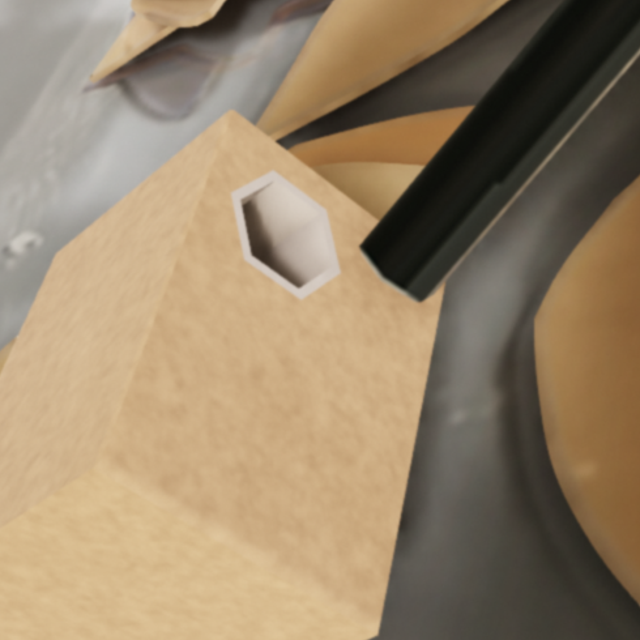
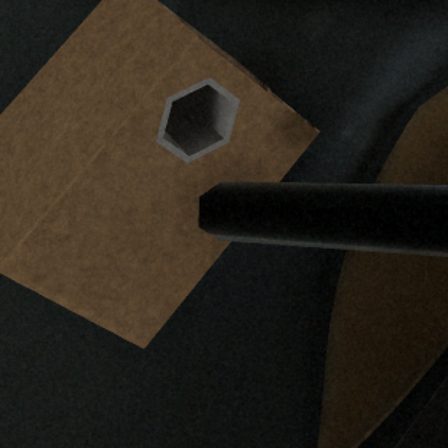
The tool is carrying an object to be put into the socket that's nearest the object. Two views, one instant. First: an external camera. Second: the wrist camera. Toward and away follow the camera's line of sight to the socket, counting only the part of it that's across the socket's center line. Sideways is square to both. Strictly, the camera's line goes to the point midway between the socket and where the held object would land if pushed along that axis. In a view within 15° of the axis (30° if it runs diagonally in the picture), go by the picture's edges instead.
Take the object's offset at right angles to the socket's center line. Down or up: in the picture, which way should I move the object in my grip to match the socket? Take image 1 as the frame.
up
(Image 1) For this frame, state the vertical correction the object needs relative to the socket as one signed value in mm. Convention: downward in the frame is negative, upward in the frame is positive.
+9.2 mm
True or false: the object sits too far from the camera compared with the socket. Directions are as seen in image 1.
False
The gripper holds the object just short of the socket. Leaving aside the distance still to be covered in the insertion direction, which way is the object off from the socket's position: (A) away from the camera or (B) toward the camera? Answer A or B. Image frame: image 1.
B
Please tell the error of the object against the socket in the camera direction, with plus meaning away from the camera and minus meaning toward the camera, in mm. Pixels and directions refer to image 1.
-4.7 mm
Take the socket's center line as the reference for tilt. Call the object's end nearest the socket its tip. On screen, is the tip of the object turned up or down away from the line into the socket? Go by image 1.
down
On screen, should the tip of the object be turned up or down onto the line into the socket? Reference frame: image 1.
up
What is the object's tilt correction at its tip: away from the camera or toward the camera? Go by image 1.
The tip needs 20° away from the camera.
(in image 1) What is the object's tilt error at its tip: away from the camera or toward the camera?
The tip is off by 20° toward the camera.
